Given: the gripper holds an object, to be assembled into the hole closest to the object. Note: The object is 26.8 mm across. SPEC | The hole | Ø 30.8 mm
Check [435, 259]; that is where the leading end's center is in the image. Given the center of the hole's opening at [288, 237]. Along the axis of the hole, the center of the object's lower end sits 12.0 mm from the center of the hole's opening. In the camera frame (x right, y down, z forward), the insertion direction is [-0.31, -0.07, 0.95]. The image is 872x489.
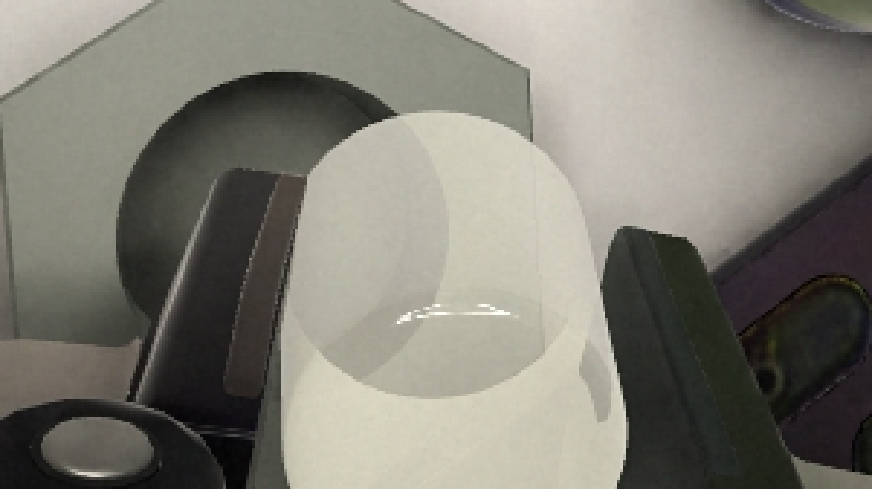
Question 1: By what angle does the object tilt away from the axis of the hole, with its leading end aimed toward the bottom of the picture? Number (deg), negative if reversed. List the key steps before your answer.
Leading end at [435, 259]
30 mm back along its center line: [453, 413]
If it were straight, that would be at [549, 316]
The difference has a component of 95.3 px toward the bottom of the picture
At about 14.82 px/mm, that's 95.3 / 14.82 = 6.4 mm
Its tail end leans asin(6.4 / 30) = 12° that way, so its leading end points toward the top of the picture
Answer: -12
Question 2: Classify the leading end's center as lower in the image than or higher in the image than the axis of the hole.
Lower
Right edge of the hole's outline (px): [449, 231]
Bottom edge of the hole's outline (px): [290, 401]
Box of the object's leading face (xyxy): [281, 110, 587, 398]
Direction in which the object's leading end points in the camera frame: [-0.10, -0.28, 0.95]
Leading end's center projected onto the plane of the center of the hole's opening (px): [403, 243]
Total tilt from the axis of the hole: 17°
